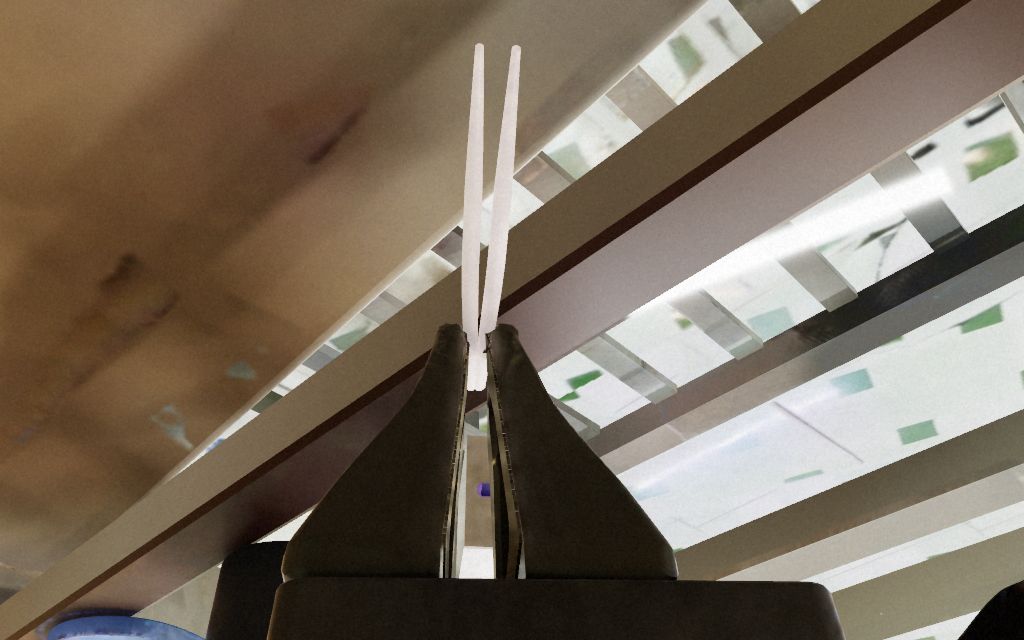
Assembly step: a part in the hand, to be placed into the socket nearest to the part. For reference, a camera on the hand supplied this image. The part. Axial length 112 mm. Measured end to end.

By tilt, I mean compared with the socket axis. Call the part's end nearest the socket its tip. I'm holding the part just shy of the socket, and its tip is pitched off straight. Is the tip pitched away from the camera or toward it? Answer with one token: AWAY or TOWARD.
AWAY
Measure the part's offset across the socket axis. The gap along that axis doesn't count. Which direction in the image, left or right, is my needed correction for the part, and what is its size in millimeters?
Right, 8.3 mm
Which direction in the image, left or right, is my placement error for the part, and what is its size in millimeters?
Left, 8.3 mm
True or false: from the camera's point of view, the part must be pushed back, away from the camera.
True
